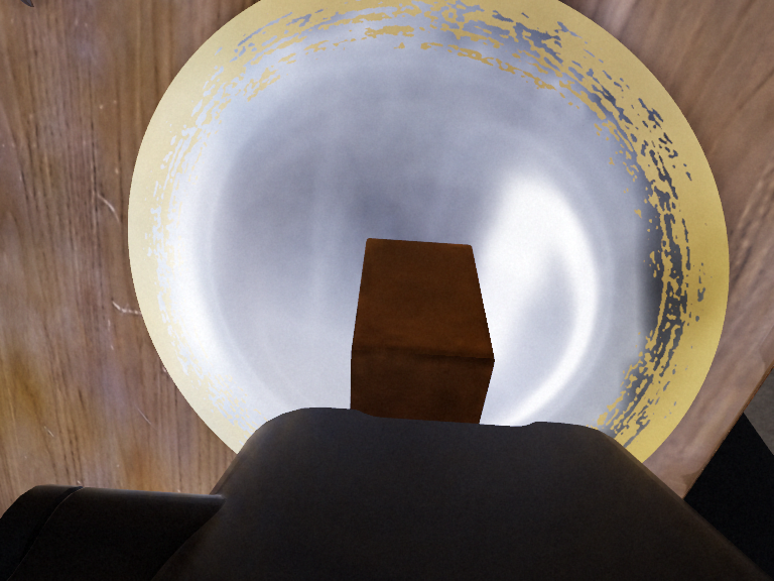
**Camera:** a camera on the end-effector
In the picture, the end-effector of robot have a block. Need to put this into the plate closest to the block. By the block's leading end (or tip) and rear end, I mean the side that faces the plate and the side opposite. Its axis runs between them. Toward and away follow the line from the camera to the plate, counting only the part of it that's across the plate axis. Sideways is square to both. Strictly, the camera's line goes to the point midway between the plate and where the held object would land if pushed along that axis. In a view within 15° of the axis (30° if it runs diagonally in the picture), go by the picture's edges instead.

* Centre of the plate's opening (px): (389, 311)
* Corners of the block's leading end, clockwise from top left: (366, 235), (472, 242), (436, 438), (359, 433)
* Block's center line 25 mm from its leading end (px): (406, 404)
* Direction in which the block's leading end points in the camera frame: [0.04, -0.59, 0.81]
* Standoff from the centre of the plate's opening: 29.9 mm
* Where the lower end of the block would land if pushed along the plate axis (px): (420, 318)
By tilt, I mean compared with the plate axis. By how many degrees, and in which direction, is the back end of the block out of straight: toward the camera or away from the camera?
8°, away from the camera
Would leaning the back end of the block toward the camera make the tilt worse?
No
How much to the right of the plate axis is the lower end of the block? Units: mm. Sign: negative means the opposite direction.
13.4
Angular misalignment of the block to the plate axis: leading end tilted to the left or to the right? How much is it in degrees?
Left, 15°
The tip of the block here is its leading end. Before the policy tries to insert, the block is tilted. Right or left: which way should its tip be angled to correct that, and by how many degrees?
Right, 15 degrees
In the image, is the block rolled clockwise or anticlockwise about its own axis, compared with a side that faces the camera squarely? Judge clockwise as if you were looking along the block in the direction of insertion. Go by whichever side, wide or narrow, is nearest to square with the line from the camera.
Clockwise
